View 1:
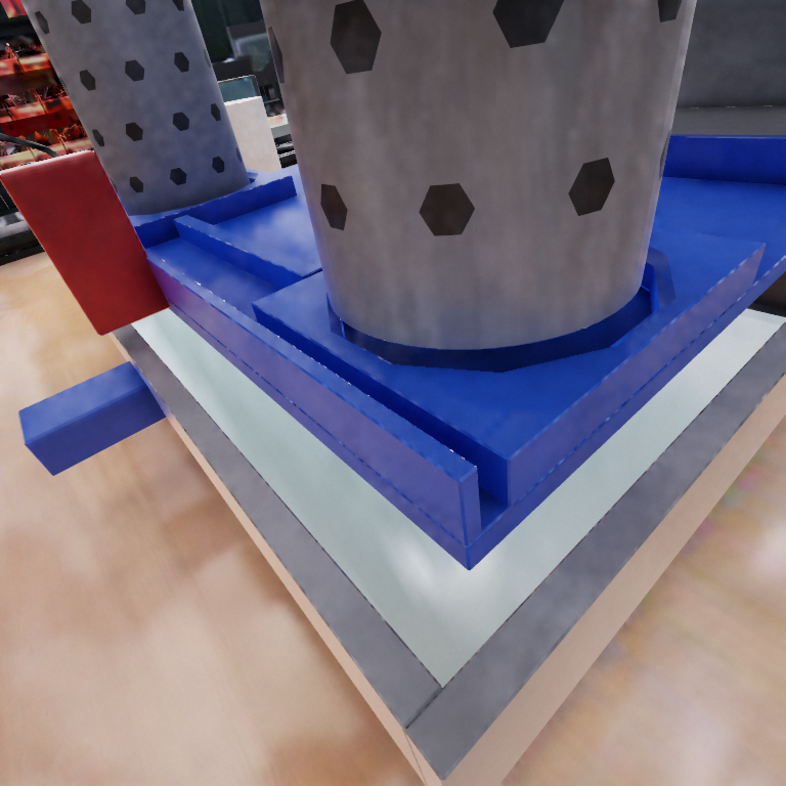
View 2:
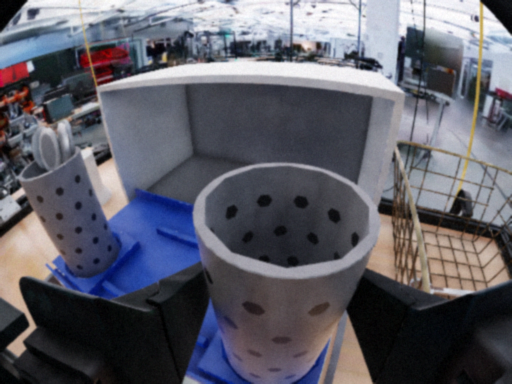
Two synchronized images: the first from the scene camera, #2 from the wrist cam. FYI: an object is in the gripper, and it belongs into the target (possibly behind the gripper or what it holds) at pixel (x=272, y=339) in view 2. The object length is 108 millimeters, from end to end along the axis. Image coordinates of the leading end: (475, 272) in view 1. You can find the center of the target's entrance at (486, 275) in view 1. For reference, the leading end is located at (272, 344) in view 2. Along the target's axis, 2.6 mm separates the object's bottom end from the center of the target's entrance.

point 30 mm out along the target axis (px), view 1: (479, 105)
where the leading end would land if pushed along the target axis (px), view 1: (476, 284)
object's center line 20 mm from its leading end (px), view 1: (472, 160)
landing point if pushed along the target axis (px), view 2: (272, 345)

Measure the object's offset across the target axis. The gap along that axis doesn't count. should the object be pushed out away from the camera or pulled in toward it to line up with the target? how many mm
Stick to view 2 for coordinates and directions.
pushed out away from the camera, 4.2 mm

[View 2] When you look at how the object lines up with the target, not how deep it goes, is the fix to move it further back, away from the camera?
Yes

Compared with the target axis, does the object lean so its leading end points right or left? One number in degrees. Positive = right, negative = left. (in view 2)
0

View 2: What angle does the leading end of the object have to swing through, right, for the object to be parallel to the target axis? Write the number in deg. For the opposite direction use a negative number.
0

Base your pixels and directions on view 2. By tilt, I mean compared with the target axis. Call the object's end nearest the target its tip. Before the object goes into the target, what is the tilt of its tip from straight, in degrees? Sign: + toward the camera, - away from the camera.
+2°

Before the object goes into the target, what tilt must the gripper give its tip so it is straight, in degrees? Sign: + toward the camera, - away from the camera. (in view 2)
-2°
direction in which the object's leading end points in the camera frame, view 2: [0.00, 0.85, 0.53]
